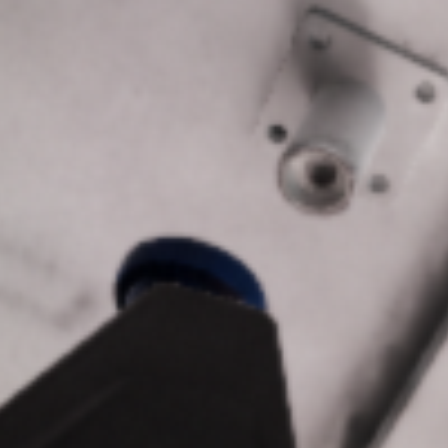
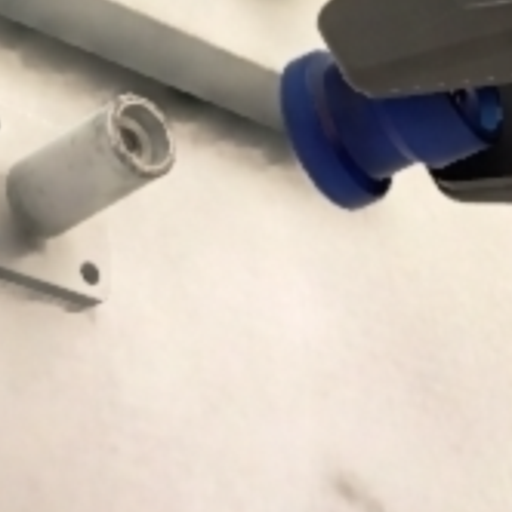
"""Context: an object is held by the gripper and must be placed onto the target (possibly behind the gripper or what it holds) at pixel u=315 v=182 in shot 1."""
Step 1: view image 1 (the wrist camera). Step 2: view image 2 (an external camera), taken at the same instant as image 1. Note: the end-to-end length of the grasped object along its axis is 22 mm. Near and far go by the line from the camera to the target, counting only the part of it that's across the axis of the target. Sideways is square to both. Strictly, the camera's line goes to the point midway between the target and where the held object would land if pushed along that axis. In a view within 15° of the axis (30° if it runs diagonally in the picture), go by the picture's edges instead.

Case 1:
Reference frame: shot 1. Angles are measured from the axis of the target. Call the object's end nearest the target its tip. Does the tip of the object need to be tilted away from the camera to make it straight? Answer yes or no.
yes
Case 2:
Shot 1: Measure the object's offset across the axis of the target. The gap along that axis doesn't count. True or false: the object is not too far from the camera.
False
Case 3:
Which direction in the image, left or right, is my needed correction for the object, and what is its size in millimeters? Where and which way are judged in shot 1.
Right, 5.6 mm
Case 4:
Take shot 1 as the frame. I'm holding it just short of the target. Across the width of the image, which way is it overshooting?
To the left.
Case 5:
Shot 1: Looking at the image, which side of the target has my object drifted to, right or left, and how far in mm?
Left, 5.6 mm
